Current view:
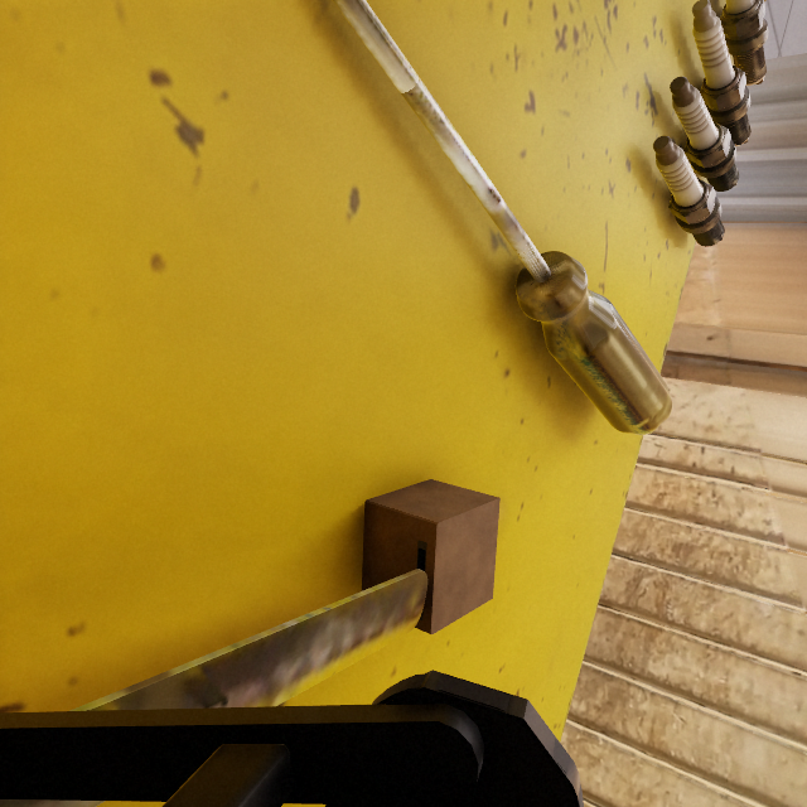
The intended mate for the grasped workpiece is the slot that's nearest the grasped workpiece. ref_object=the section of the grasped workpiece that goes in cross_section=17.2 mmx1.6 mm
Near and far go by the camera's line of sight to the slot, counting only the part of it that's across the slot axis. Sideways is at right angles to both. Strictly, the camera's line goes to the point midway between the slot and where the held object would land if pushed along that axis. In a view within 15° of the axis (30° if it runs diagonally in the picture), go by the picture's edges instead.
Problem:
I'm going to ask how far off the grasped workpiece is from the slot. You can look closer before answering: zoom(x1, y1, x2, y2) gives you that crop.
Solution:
zoom(220, 480, 460, 720)
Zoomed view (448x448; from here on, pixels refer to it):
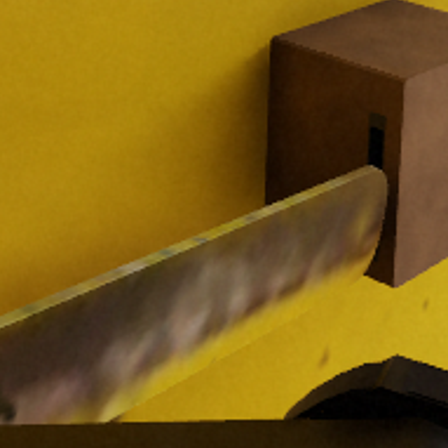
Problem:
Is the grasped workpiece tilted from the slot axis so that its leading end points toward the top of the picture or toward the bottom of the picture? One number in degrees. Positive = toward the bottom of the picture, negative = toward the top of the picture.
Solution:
1
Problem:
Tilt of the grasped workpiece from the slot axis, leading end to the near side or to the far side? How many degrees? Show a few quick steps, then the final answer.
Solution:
Leading end at (379, 216)
50 mm back along its center line: (166, 316)
If it were straight, that would be at (115, 354)
The difference has a component of 53.7 px to the near side
At about 5.38 px/mm, that's 53.7 / 5.38 = 10.0 mm
Its back end leans asin(10.0 / 50) = 12° that way, so its leading end points to the far side
Final answer: 12 deg to the far side
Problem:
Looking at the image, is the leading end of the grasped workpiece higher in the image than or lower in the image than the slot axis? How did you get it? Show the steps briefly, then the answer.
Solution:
Leading end at (379, 216), slot at (374, 187)
Gap along the axis ≈ 1.1 mm
Pushed straight in, it lands at (384, 213)
Its miss has a component of 28.1 px toward the bottom of the picture
Scale that way ≈ 7.13 px/mm
Offset = 28.1 / 7.13 = 3.9 mm
Final answer: lower
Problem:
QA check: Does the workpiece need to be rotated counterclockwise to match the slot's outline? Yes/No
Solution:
Yes
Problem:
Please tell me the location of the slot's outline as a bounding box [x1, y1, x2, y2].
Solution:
[364, 125, 383, 248]
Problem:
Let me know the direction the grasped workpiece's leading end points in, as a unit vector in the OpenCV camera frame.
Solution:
[0.50, 0.00, 0.86]
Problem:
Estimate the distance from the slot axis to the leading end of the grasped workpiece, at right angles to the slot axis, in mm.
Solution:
4.0
